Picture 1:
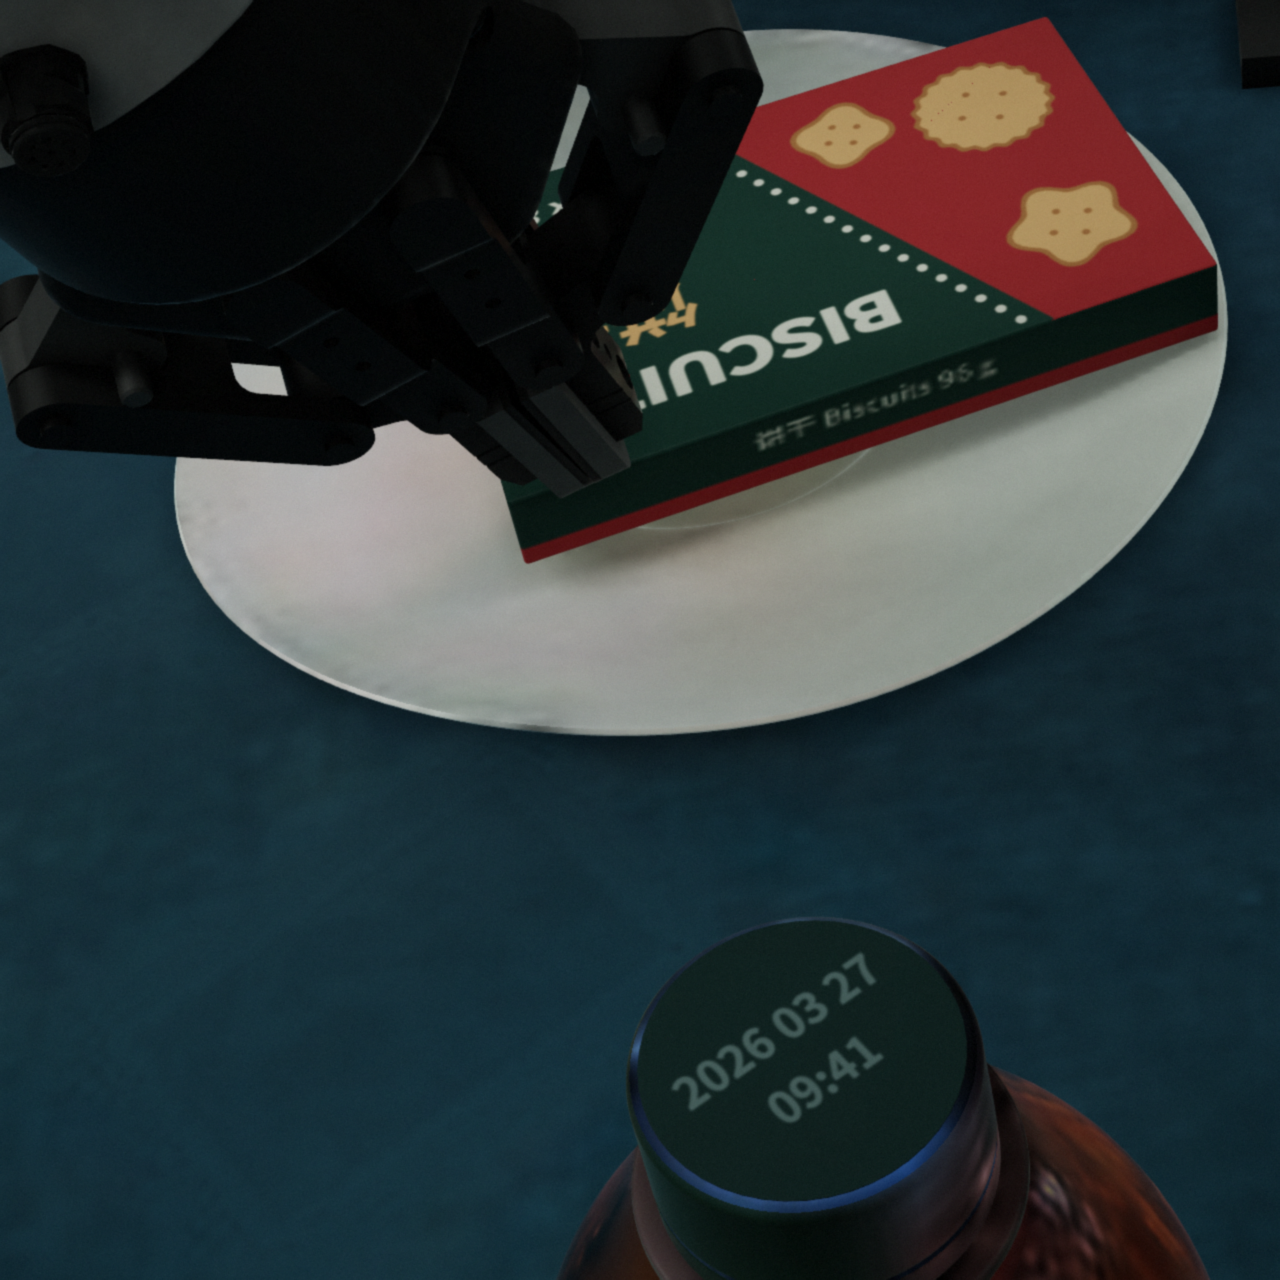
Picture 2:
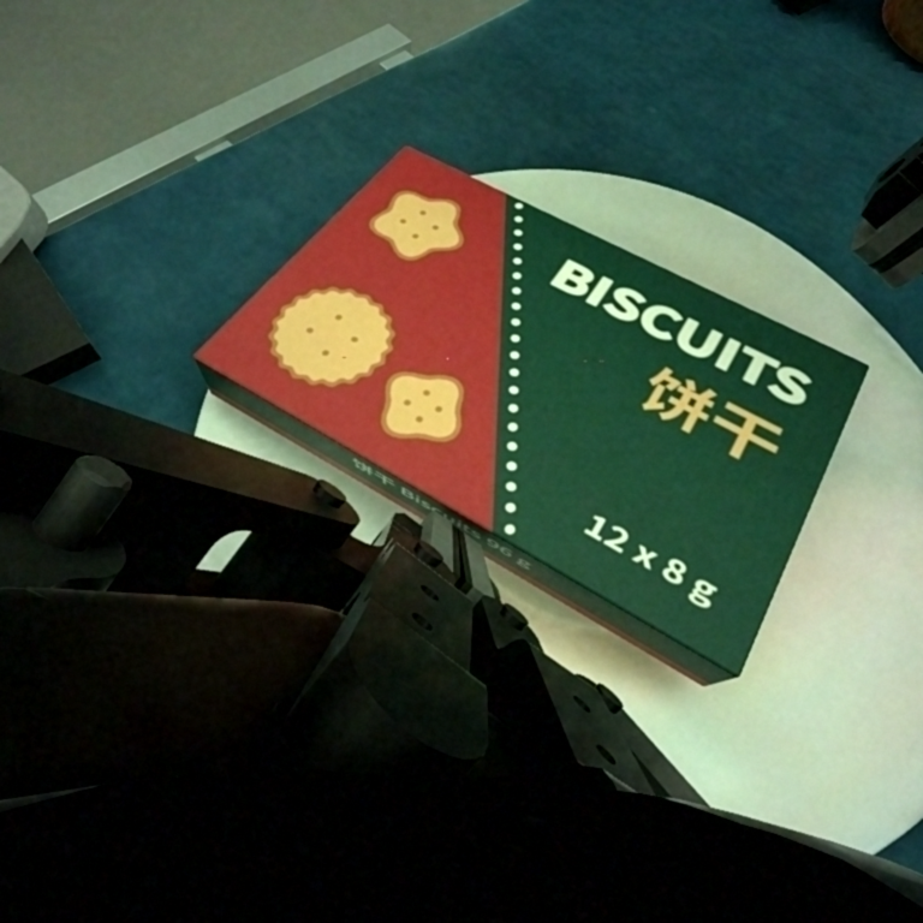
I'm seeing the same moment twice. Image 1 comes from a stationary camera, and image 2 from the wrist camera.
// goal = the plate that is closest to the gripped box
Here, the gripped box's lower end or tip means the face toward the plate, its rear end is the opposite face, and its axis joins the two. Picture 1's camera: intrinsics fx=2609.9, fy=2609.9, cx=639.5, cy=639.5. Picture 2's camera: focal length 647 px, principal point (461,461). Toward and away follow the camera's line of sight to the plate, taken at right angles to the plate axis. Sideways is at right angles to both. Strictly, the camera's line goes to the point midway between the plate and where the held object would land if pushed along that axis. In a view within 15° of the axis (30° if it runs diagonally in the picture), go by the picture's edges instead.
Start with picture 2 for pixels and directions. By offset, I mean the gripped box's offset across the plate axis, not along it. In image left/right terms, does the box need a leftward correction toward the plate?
No
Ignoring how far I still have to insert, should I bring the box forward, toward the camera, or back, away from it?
I should bring it forward.
